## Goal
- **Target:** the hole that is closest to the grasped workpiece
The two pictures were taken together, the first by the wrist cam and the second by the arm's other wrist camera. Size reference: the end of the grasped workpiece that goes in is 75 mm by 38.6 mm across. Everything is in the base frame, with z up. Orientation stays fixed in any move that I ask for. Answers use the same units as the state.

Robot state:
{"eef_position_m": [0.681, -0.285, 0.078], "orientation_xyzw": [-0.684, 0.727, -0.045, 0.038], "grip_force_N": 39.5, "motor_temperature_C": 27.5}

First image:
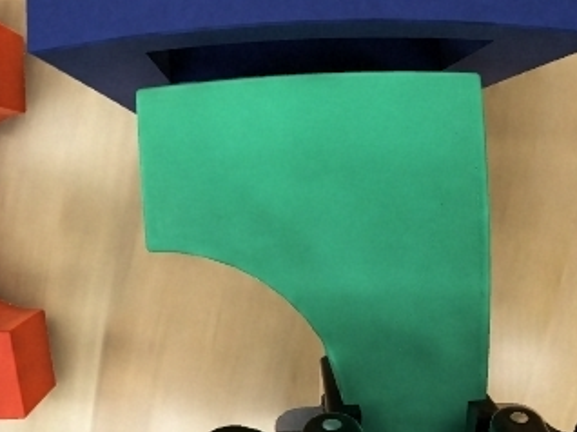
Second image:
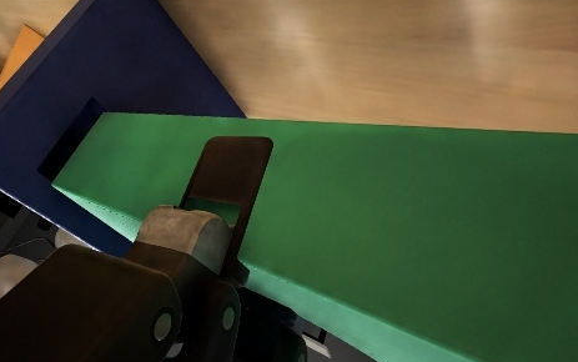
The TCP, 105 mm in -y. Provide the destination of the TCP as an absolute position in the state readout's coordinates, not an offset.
[0.681, -0.390, 0.078]
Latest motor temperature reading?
27.5 C
